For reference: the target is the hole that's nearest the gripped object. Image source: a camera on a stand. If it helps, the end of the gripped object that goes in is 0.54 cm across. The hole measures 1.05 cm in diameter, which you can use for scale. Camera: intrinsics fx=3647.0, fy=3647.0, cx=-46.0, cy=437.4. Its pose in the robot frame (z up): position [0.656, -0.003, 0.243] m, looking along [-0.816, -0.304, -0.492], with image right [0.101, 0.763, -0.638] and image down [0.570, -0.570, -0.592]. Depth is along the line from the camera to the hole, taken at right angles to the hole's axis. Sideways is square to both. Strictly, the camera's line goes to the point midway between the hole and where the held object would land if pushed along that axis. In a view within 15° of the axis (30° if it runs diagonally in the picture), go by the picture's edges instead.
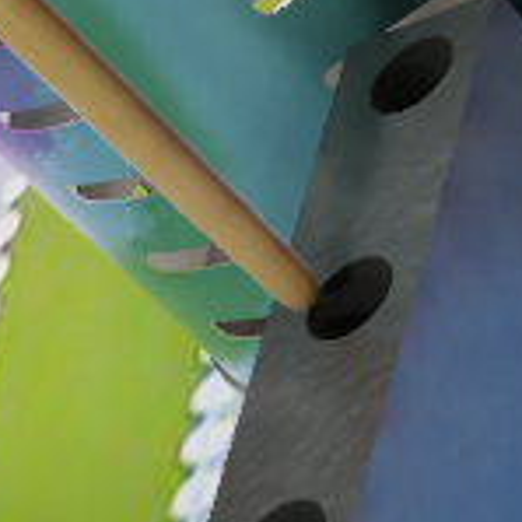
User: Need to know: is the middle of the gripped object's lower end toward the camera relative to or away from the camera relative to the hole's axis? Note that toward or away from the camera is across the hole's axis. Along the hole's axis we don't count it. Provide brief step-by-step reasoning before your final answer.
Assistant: Bottom at (310, 301), hole at (349, 298)
Gap along the axis ≈ 2.1 mm
Pushed straight in, it lands at (322, 313)
Its miss has a component of 6.8 px away from the camera
Scale that way ≈ 5.4 px/mm
Offset = 6.8 / 5.4 = 1.3 mm
Answer: Away
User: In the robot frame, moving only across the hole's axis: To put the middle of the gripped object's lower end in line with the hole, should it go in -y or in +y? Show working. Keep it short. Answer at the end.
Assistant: Move right ≈ 2.9 mm, along [-0.24, 0.97, 0.00]
Move away from the camera ≈ -1.3 mm, along [-0.97, -0.24, 0.00]
y: 2.9 × 0.97 + -1.3 × -0.24 = 3.1 mm
Answer: +y
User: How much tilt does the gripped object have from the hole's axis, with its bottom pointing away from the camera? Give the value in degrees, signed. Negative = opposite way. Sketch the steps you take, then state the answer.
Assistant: If it were straight, the gripped object would be seen about 58° from end-on
It's seen about 61° from end-on
Its rear end leans 61 - 58 = 3° away from the camera, so its bottom points toward the camera
Answer: -3
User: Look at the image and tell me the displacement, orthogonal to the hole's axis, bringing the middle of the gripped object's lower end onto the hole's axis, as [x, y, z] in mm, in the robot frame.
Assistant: [0.5, 3.2, 0.0]
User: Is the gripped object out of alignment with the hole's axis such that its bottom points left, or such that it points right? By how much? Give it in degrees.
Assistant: 1° right
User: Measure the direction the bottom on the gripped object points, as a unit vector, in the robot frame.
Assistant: [0.05, 0.03, -1.00]
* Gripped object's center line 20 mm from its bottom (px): (181, 173)
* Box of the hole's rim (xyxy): [306, 256, 393, 340]
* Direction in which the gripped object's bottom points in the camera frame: [0.66, 0.60, 0.44]
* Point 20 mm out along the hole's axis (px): (227, 171)
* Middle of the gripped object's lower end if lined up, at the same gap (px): (336, 285)
